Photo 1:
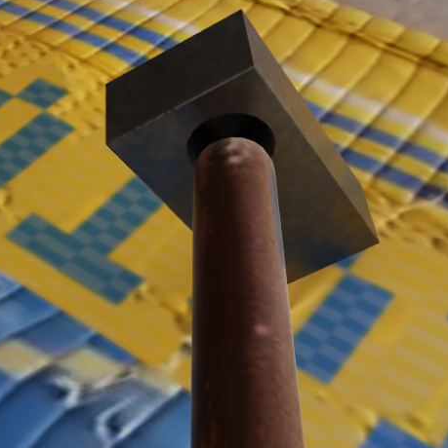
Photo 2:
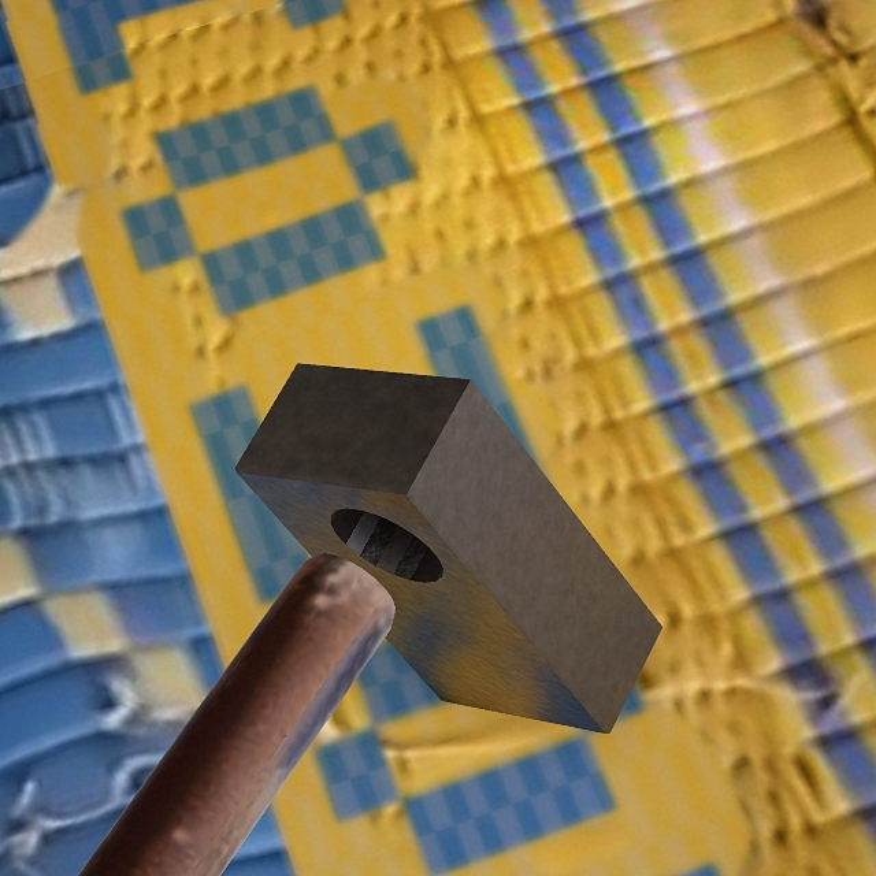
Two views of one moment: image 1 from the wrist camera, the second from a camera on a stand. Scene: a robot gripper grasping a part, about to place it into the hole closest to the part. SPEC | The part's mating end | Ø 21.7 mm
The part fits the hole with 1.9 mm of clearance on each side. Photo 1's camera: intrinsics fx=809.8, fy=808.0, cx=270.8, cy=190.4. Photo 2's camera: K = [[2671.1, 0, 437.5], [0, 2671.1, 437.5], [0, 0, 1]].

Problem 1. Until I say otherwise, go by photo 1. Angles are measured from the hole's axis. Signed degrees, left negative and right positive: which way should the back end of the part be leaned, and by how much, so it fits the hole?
+4°
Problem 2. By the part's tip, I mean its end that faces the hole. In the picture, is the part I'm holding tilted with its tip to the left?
No
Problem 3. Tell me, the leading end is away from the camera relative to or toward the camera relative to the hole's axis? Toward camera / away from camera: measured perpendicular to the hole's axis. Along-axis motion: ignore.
toward
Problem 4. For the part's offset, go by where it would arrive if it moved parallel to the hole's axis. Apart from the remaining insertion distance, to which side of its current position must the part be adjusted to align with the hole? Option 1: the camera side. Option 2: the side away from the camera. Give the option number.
2
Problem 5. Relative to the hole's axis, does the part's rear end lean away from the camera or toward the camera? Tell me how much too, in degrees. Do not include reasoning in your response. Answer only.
toward, 4°
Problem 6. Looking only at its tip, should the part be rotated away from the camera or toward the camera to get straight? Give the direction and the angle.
Toward the camera, 4°
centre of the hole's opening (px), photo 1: (231, 147)
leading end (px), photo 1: (233, 166)
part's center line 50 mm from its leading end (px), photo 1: (240, 306)
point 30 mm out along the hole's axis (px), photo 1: (243, 223)
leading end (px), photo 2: (353, 586)
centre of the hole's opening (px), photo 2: (386, 546)
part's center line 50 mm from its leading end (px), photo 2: (213, 783)
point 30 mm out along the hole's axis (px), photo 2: (318, 668)
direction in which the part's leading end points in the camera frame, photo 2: [0.52, -0.73, 0.44]
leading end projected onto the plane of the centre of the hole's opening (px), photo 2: (382, 534)
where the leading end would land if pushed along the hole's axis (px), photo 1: (228, 135)
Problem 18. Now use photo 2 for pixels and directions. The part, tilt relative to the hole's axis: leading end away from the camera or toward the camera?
away
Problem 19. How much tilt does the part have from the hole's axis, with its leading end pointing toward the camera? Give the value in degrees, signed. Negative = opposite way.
-2
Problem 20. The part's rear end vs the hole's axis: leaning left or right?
left
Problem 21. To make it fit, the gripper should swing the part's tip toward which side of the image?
Left
